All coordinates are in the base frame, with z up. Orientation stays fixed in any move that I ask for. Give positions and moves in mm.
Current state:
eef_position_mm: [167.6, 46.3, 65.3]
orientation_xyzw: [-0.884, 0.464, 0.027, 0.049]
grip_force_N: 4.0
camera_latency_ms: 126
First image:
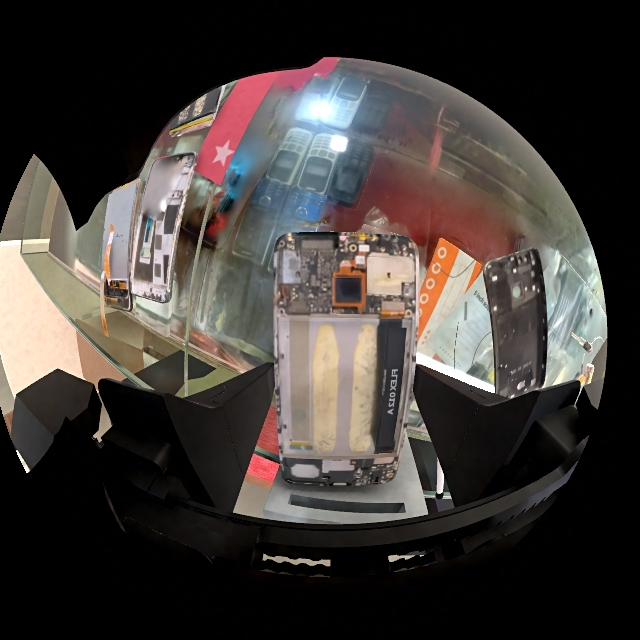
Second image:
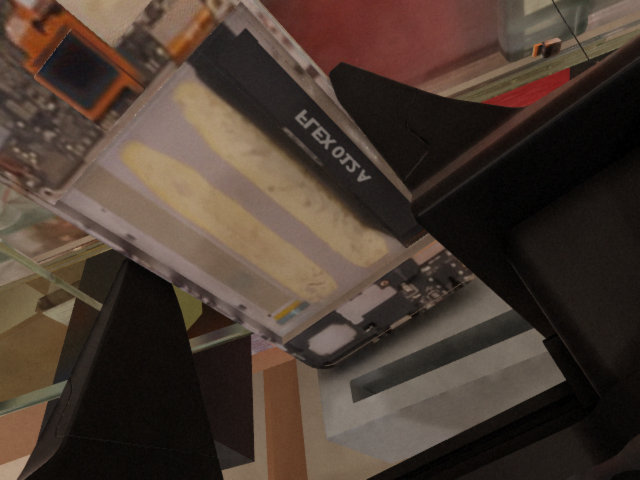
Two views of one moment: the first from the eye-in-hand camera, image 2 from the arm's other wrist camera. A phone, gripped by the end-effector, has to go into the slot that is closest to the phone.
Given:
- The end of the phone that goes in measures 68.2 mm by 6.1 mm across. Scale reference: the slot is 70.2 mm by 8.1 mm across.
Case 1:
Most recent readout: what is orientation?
[-0.884, 0.464, 0.027, 0.049]

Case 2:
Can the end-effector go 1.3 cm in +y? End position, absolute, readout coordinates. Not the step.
[167.6, 59.3, 65.3]
